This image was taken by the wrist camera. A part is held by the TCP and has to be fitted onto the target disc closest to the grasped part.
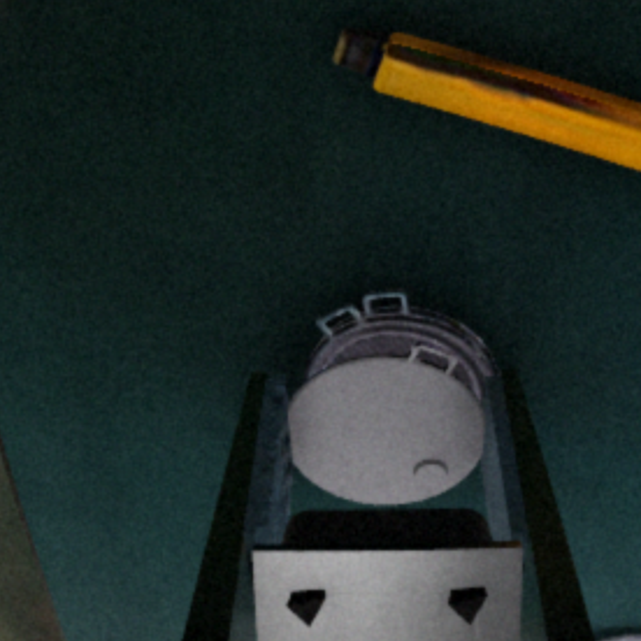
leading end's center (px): (389, 424)
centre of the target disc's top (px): (394, 389)
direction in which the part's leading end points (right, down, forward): [0.04, -0.59, 0.80]
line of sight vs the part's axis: 43.0 degrees
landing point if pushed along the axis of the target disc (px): (394, 389)
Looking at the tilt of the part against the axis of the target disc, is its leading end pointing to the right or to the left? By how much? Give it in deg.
left, 5.0 degrees
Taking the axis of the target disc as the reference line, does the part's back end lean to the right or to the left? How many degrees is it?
right, 5.0 degrees
